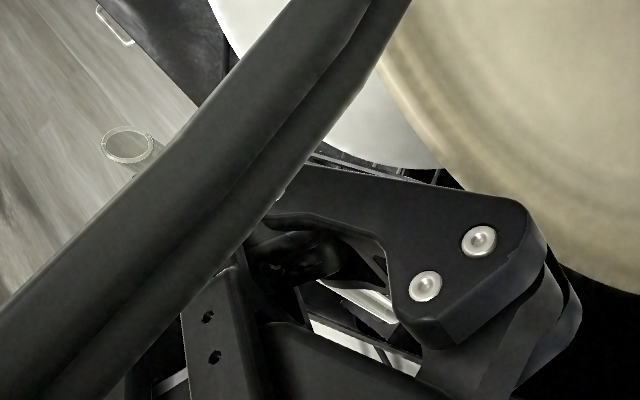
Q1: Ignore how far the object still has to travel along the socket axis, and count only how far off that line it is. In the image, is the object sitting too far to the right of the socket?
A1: Yes
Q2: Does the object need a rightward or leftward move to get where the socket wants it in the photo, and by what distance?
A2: Leftward, 5.5 mm
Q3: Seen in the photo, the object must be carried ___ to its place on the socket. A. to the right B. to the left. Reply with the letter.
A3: B
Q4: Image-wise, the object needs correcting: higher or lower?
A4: Higher
